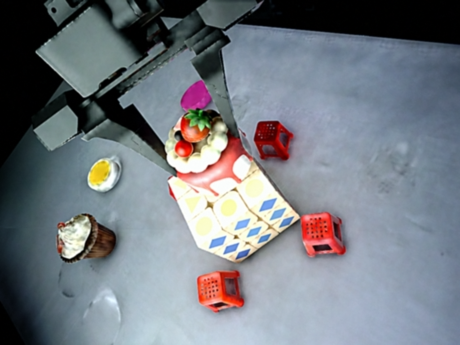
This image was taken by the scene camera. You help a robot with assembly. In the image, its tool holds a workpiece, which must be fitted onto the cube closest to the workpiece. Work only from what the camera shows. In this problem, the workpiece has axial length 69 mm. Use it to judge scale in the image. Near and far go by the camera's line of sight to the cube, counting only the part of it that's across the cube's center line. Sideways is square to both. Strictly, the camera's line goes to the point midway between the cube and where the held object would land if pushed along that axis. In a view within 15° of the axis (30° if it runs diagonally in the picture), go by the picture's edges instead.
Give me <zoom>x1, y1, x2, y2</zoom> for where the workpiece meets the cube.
<zoom>110, 60, 360, 310</zoom>
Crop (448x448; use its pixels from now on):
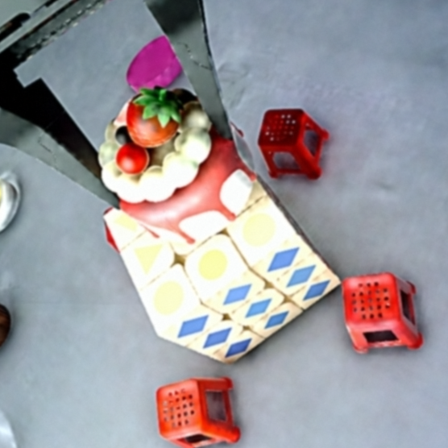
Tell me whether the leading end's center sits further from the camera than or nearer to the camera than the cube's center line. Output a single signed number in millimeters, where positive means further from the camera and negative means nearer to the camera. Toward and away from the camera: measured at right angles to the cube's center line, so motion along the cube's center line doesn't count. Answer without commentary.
-3
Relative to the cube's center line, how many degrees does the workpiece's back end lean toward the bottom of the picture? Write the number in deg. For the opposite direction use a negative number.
0
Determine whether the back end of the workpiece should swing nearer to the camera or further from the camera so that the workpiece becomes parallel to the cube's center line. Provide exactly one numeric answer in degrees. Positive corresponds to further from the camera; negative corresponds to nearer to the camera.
0
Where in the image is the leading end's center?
[195, 181]
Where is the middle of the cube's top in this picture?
[189, 223]
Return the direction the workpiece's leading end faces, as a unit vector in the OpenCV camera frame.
[0.44, 0.40, 0.80]
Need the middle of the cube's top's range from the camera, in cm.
31.2 cm
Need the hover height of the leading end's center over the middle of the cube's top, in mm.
23
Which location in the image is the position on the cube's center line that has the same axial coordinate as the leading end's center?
[167, 207]
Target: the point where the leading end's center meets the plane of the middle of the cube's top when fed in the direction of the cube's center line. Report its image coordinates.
[215, 199]
